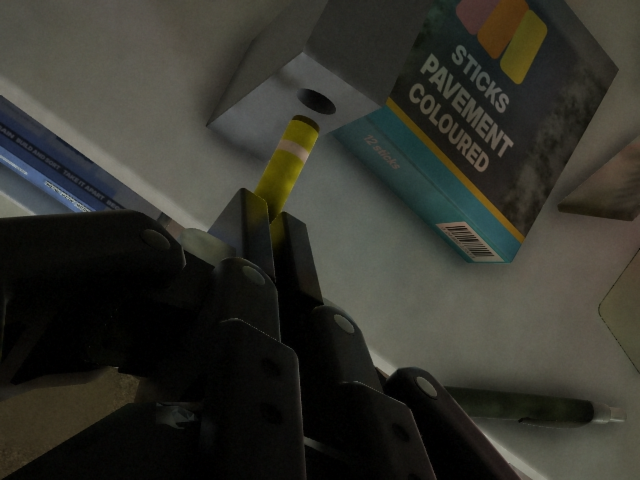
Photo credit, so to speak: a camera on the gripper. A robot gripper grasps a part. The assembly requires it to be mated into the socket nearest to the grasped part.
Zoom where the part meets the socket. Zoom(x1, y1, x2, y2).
zoom(190, 70, 360, 240)
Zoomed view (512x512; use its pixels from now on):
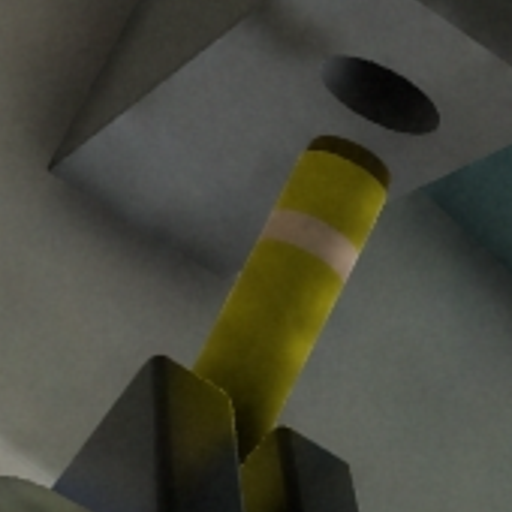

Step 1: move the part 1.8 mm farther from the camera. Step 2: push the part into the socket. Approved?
Yes. It's already straight, so go ahead.

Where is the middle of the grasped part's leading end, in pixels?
[352, 158]

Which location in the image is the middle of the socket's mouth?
[379, 95]

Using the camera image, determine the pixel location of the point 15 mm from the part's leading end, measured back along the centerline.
[275, 312]

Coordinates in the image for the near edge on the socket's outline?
[392, 70]

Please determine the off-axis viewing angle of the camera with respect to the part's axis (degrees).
67

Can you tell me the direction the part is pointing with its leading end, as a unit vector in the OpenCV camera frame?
[0.41, -0.88, 0.25]

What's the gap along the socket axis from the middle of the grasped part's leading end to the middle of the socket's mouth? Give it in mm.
6.8 mm

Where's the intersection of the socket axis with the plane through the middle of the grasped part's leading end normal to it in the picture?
[345, 163]

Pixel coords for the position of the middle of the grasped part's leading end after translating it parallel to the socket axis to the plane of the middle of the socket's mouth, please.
[387, 89]
